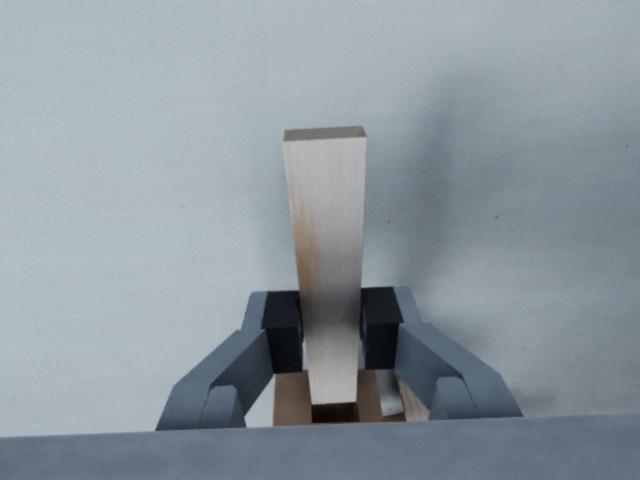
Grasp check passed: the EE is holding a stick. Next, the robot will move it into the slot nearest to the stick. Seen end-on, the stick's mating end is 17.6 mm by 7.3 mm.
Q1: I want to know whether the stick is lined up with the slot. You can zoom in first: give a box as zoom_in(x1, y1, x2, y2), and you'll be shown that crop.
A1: zoom_in(250, 260, 430, 440)
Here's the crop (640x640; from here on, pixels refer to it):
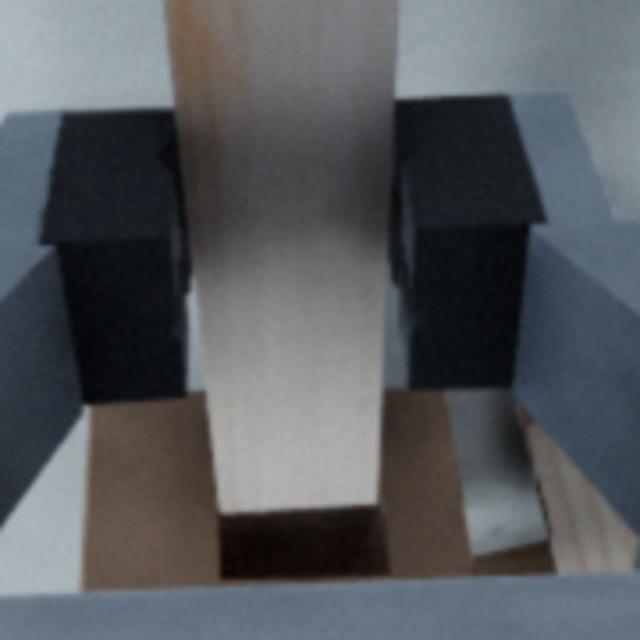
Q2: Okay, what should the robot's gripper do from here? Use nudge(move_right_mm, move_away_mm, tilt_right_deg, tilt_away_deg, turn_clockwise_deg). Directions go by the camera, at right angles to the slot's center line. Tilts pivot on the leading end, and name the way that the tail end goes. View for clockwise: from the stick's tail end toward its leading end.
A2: nudge(2.4, -5.2, 8, -7, 0)
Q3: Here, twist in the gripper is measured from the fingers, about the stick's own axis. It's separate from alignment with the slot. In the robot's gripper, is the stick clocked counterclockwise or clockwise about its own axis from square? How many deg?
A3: 1° counterclockwise
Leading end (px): [296, 478]
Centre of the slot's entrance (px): [303, 536]
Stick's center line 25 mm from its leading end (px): [292, 347]
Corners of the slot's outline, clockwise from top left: [217, 499], [382, 495], [391, 576], [219, 580]
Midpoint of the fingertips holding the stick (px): [285, 149]
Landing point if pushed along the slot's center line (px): [295, 483]
